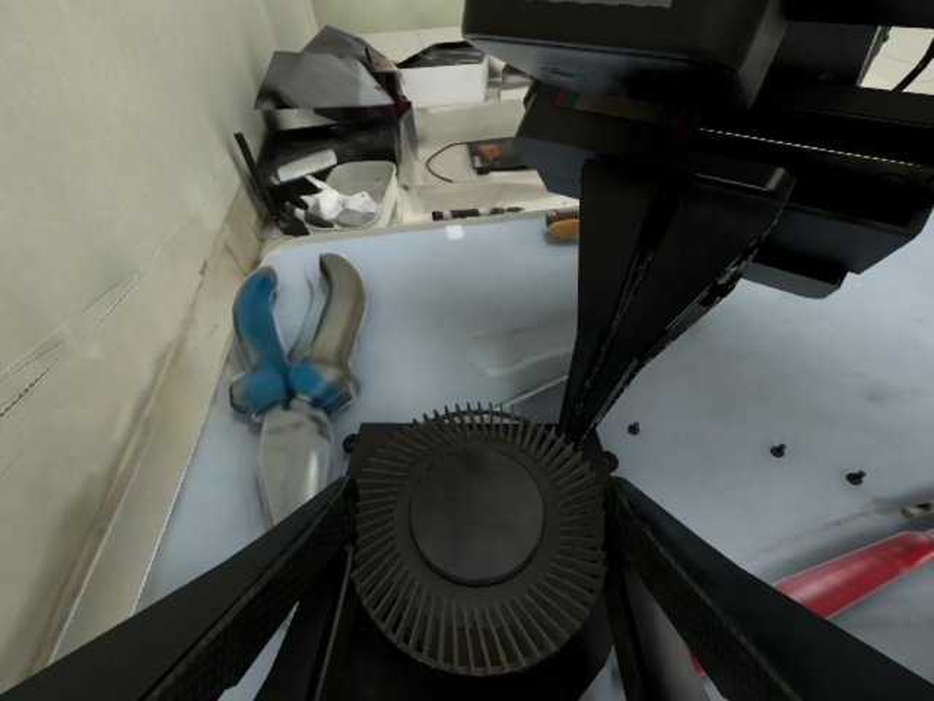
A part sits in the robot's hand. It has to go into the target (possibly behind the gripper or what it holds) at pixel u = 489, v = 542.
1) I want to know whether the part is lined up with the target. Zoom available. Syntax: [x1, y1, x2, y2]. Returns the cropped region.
[180, 201, 680, 701]
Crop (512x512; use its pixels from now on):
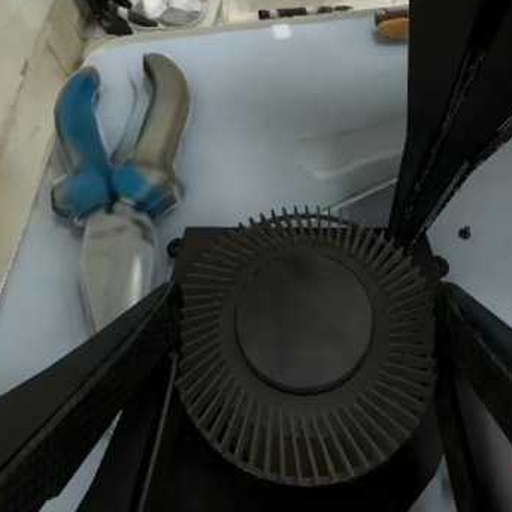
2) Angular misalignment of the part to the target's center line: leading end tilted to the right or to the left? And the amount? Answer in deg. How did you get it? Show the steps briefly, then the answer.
Leading end at [304, 322]
10 mm back along its center line: [303, 303]
If it were straight, that would be at [302, 305]
The difference has a component of 0.8 px to the right
At about 4.74 px/mm, that's 0.8 / 4.74 = 0.2 mm
Its top leans asin(0.2 / 10) = 1° that way, so its leading end points to the left
So: 1 degree left
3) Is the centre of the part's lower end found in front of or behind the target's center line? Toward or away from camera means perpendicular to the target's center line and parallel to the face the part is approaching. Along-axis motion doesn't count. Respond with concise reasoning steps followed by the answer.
Leading end at [304, 322], target at [316, 349]
Gap along the axis ≈ 28.4 mm
Pushed straight in, it lands at [308, 361]
Its miss has a component of 10.6 px toward the viewer
Scale that way ≈ 3.8 px/mm
Offset = 10.6 / 3.8 = 2.8 mm
So: In front
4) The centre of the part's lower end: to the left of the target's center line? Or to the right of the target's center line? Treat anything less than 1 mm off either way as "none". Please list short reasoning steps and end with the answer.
Leading end at [304, 322], target at [316, 349]
Gap along the axis ≈ 28.4 mm
Pushed straight in, it lands at [308, 361]
Its miss has a component of 9.2 px to the left
Scale that way ≈ 3.58 px/mm
Offset = 9.2 / 3.58 = 2.6 mm
So: Left
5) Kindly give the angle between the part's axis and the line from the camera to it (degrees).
22
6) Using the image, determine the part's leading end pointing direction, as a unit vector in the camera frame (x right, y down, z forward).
[0.04, 0.69, 0.73]
